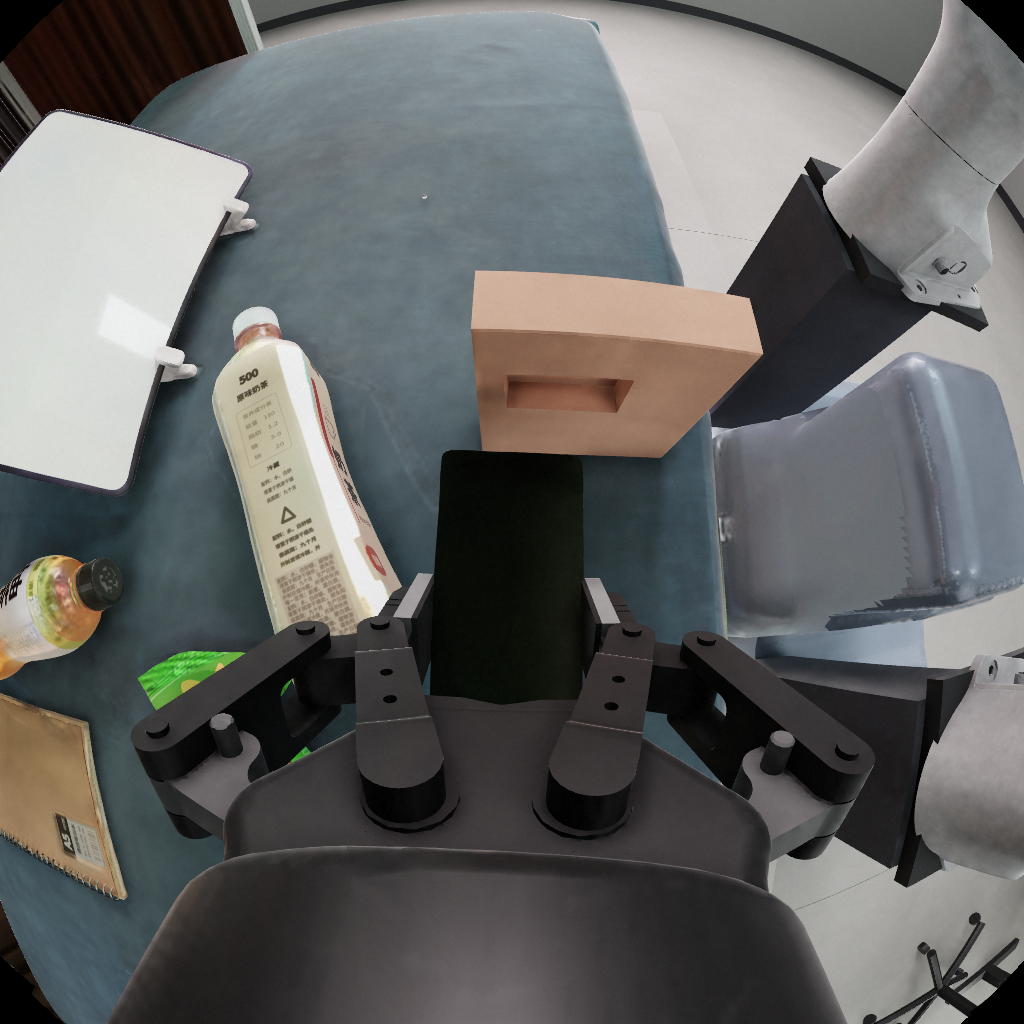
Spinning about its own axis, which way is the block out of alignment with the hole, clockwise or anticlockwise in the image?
It's out clockwise.

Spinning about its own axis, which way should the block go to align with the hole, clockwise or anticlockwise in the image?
It should go anticlockwise.

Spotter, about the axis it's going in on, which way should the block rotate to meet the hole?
Counterclockwise

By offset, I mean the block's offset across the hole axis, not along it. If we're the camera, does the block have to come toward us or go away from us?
away from us

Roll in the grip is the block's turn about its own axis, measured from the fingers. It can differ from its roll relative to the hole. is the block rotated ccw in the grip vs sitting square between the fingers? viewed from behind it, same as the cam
no

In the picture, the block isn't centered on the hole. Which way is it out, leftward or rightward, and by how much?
Leftward, 21 mm

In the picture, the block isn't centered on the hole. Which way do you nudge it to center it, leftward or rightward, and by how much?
Rightward, 21 mm

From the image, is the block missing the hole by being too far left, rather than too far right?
Yes

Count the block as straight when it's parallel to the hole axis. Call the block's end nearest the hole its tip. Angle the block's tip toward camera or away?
toward
